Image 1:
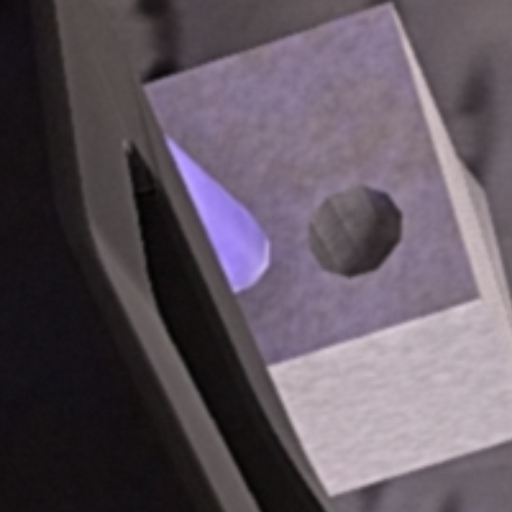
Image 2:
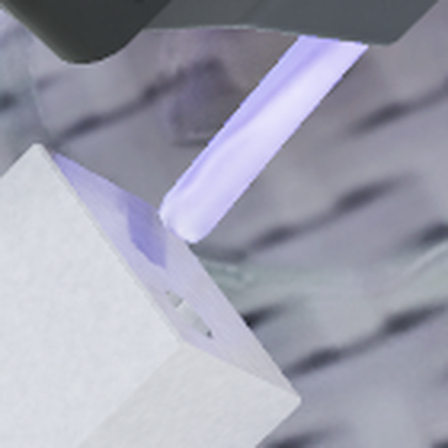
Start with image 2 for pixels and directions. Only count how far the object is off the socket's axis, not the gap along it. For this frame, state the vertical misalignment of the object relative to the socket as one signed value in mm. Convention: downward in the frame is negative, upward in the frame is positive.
+8.5 mm

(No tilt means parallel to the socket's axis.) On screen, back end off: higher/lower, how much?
Higher, 4°

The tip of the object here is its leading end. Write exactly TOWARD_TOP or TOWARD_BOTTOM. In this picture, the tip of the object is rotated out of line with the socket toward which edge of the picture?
TOWARD_BOTTOM

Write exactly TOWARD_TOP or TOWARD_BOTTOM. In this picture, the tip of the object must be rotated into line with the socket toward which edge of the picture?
TOWARD_TOP

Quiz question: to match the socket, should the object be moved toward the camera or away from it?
Toward it

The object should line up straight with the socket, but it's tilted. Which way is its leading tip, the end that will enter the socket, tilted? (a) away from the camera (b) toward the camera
b

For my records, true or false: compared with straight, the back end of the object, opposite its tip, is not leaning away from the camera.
False

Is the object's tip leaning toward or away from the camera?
It's leaning toward the camera.
